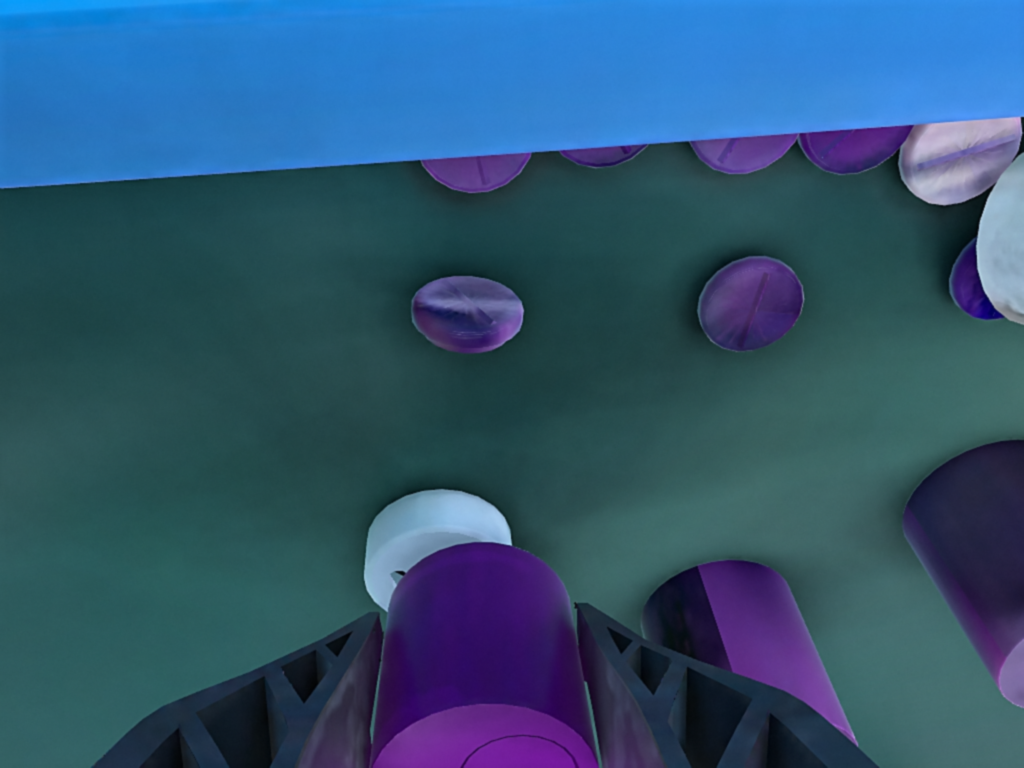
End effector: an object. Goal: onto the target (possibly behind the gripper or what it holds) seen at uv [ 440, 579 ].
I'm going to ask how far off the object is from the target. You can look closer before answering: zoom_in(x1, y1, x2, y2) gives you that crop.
zoom_in(290, 388, 670, 768)
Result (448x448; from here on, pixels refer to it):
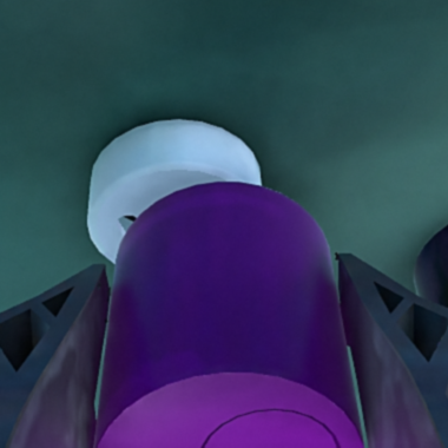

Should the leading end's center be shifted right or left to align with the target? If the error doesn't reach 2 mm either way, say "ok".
Left

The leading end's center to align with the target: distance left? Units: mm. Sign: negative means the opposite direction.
5.8

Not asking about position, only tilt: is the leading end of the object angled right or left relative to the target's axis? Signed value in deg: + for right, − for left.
1

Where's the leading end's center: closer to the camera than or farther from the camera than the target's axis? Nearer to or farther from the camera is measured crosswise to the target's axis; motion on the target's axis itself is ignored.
Farther

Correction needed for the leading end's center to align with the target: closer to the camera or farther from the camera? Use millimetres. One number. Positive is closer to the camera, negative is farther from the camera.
2.4

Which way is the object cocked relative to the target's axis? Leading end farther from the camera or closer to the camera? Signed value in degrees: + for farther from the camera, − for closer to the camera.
11
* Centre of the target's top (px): (177, 225)
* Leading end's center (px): (223, 268)
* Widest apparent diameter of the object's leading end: 215 px
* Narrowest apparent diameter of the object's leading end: 168 px
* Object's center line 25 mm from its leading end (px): (228, 431)
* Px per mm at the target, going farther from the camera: 5.2
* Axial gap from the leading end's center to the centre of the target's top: 5.3 mm
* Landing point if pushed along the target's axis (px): (221, 235)
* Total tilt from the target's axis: 11 degrees
